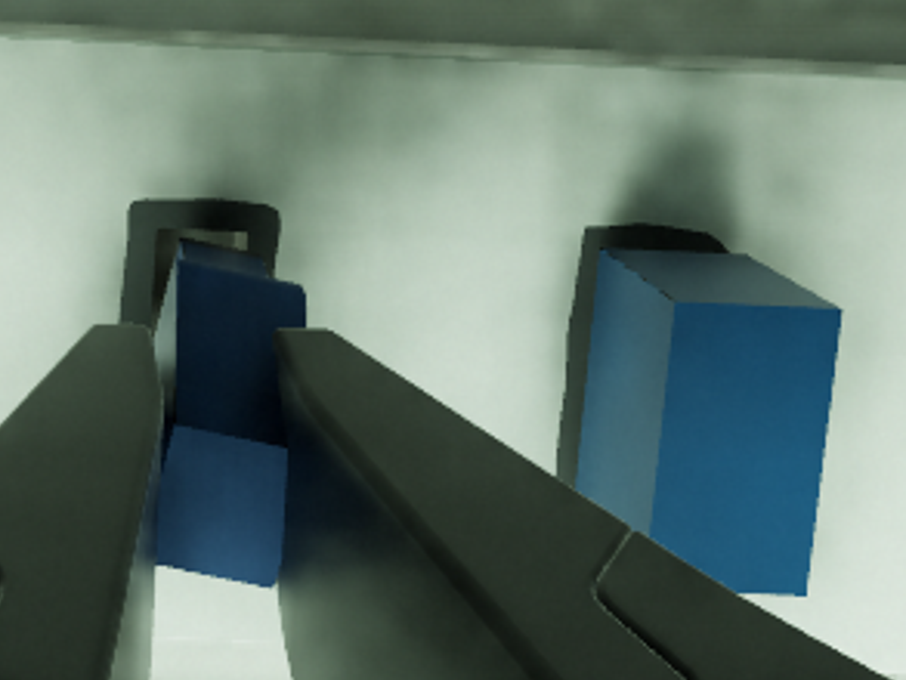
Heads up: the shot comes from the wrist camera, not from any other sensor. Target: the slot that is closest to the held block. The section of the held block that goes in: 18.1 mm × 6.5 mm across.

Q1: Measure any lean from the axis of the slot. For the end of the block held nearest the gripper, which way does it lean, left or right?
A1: left
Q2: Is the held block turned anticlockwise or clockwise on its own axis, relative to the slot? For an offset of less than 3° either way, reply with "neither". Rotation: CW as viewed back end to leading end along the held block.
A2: Clockwise
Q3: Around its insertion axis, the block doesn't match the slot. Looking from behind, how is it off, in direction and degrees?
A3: Clockwise by 9°
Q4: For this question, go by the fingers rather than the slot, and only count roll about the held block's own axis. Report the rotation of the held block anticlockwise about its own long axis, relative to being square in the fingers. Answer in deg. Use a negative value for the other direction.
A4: -12
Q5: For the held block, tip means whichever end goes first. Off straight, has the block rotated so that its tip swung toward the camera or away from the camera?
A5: Toward the camera
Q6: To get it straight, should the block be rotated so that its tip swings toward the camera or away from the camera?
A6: Away from the camera
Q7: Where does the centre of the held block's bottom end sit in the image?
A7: x=192, y=351
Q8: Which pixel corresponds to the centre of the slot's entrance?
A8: x=194, y=346
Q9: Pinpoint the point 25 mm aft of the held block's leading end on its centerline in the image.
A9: x=223, y=501
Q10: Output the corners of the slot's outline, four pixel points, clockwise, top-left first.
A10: x=155, y=226, x=250, y=231, x=233, y=463, x=140, y=459
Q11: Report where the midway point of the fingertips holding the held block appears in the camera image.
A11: x=192, y=397
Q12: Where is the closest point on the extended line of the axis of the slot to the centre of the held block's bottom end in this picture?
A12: x=196, y=351
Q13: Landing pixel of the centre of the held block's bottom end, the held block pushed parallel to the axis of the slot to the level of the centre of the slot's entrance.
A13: x=191, y=346
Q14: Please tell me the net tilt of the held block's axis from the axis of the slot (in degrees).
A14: 5°
